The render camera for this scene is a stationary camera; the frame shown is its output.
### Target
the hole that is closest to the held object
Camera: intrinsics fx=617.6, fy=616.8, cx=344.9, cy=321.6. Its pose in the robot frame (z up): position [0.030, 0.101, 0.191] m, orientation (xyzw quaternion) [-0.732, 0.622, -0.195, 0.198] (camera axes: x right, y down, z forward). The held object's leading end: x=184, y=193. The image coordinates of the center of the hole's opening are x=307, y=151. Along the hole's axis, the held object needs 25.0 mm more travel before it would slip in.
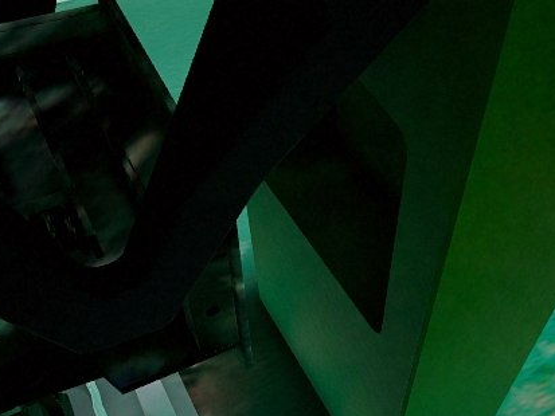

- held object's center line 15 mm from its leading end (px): x=107, y=218
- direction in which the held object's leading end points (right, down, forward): [0.87, -0.37, 0.32]
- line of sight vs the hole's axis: 70.3 deg
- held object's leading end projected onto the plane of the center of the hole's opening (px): x=299, y=151

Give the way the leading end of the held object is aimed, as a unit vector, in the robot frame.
[0.61, -0.79, -0.03]

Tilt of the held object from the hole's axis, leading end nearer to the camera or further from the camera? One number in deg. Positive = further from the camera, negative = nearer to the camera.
1.0

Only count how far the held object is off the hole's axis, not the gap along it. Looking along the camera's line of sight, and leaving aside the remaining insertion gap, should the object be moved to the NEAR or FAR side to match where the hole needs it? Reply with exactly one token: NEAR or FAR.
NEAR

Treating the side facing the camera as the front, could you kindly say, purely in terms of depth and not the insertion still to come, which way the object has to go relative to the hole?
Toward the front

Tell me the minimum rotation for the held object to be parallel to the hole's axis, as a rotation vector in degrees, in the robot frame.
[-2, -1, 1]

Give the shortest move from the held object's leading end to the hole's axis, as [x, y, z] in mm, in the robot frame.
[-3.0, -2.4, 3.3]

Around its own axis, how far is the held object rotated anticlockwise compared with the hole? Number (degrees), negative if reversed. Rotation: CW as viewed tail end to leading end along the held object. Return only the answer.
-1.0

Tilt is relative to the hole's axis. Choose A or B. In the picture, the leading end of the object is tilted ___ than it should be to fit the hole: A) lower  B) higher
A
